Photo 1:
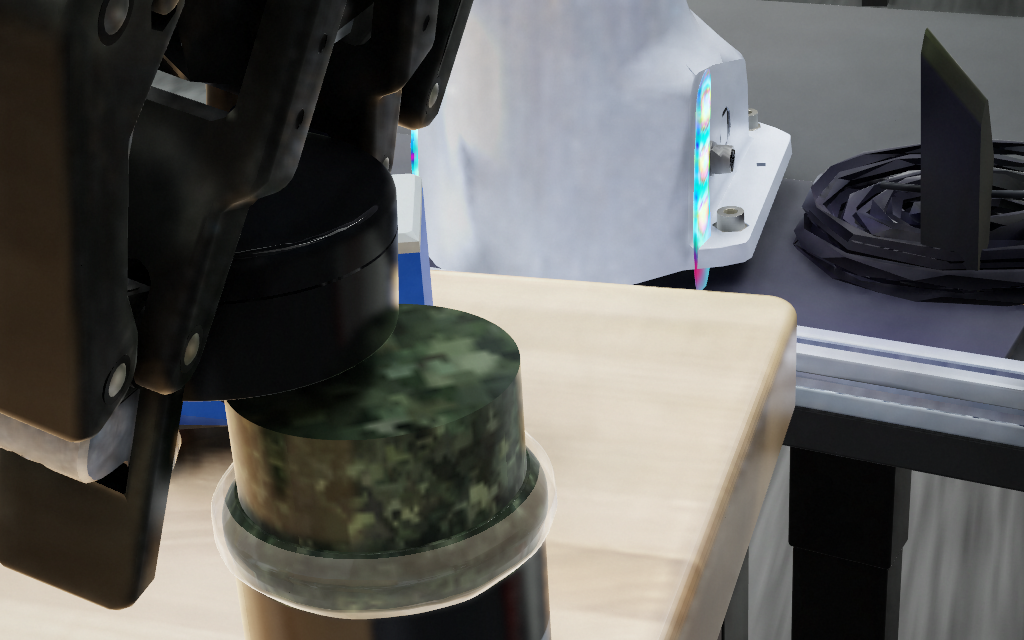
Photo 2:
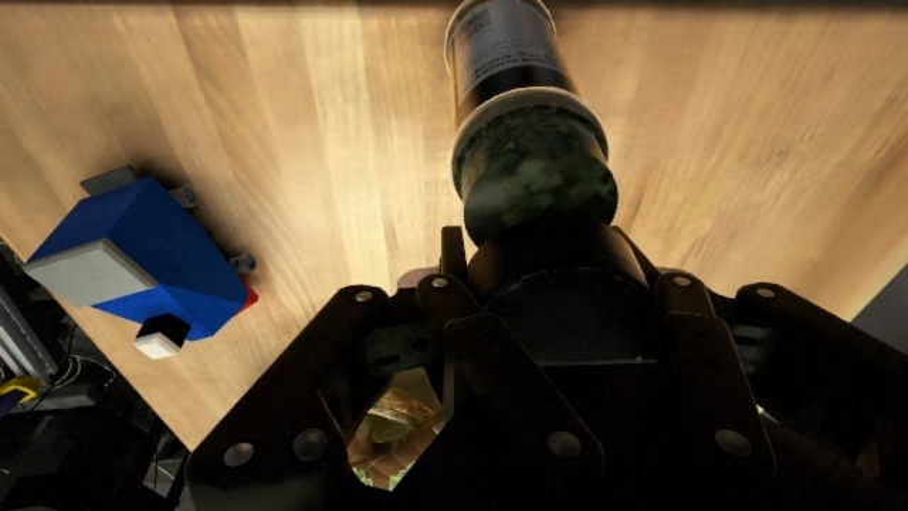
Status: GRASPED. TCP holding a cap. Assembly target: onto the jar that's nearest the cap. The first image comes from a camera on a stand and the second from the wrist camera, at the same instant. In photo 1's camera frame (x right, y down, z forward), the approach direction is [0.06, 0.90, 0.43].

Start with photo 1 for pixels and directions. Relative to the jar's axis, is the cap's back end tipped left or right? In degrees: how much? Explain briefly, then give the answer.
Leading end at [218, 315]
10 mm back along its center line: [214, 249]
If it were straight, that would be at [208, 249]
The difference has a component of 5.6 px right
At about 7.47 px/mm, that's 5.6 / 7.47 = 0.7 mm
Its back end leans asin(0.7 / 10) = 4° that way, so its leading end points left
Answer: Right, 4°

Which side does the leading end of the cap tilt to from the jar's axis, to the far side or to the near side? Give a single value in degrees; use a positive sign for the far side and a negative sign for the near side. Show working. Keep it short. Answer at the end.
If it were straight, the cap would be seen about 66° from end-on
It's seen about 64° from end-on
Its back end leans 66 - 64 = 2° to the near side, so its leading end points to the far side
Answer: 2

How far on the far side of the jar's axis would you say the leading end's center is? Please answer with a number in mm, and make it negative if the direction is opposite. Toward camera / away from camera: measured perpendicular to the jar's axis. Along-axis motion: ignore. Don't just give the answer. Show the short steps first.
Photo 1: leading end at [218, 315], jar at [371, 366]
Photo 2: leading end at [547, 285], jar at [540, 213]
Let g be the gap along the axis, d the offset away from photo 1's camera, and s the offset to the right in photo 1
s ≈ -20.0 mm
In photo 1 it looks 9.2 mm out along the axis: 0.9 g + 0.45 d + 0.02 s = 9.2
In photo 2 it looks -2.7 mm across the axis (right is positive): -0.99 d - 0.15 s = -2.7
Solving: g = 7.8 mm, d = 5.8 mm
Answer: 5.8
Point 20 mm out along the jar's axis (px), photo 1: [358, 233]
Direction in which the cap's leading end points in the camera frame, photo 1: [-0.02, 0.90, 0.44]
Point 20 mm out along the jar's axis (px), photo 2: [553, 265]
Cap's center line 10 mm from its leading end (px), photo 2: [553, 310]
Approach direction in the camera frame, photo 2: [-0.02, -0.70, 0.71]
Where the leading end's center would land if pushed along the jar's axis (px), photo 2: [543, 266]
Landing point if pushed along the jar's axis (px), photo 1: [225, 366]
